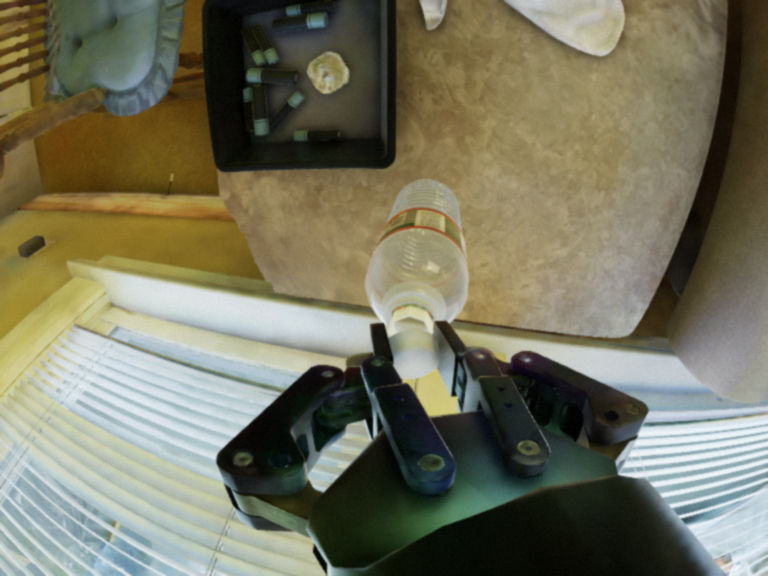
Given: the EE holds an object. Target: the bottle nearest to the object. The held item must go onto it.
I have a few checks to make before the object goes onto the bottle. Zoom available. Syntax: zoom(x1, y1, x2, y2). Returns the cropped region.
zoom(360, 270, 460, 370)
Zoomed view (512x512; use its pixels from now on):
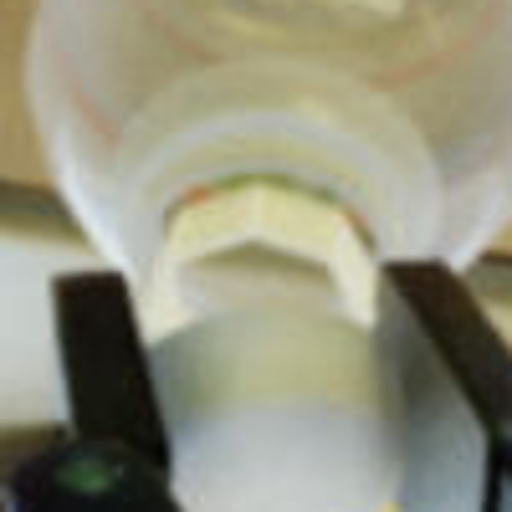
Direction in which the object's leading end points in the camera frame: [-0.09, -0.69, 0.72]
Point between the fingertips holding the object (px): [246, 358]
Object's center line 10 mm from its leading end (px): [268, 481]
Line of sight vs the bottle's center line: 40 degrees
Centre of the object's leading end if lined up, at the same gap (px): [251, 368]
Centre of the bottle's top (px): [258, 320]
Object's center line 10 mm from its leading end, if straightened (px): [243, 468]
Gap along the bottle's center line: 7 mm
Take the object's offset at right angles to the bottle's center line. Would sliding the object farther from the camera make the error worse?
Yes
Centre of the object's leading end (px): [254, 396]
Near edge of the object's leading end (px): [274, 303]
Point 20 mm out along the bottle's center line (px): [237, 460]
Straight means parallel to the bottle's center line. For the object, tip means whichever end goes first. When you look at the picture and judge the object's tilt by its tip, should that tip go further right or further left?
The tip should go further right.
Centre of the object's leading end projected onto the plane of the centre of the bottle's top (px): [260, 348]
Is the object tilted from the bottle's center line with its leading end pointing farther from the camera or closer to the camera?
Closer
